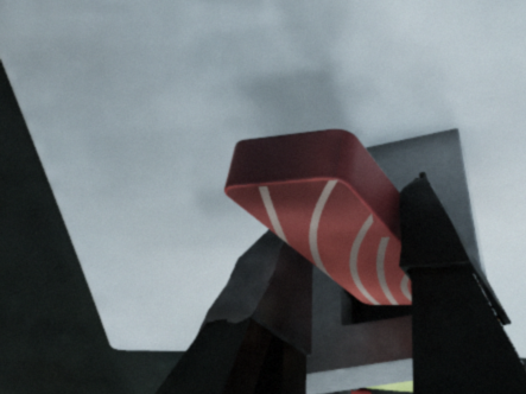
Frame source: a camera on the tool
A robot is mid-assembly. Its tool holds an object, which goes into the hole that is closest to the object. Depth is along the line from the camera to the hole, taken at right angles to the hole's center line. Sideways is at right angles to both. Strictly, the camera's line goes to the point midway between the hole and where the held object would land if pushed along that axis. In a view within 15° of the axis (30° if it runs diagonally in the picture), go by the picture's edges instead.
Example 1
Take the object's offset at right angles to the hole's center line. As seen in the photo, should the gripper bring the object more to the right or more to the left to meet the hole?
It should bring it more to the left.
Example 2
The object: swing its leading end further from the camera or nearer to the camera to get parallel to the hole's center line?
Nearer
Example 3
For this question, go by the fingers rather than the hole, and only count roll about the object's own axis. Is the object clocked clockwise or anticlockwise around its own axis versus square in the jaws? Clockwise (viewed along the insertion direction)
Clockwise
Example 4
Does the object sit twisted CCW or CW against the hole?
It sits twisted 11° CW.
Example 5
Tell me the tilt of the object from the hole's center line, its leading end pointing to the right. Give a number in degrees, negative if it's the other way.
7
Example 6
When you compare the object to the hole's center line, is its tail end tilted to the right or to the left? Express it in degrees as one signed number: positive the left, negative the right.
7
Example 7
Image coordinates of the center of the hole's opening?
(387, 297)
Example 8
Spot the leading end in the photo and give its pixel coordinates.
(410, 286)
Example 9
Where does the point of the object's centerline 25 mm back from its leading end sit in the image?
(378, 254)
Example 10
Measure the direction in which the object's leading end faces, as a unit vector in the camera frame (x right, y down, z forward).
[0.36, 0.51, 0.78]
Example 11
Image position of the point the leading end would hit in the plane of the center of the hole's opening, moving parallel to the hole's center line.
(414, 293)
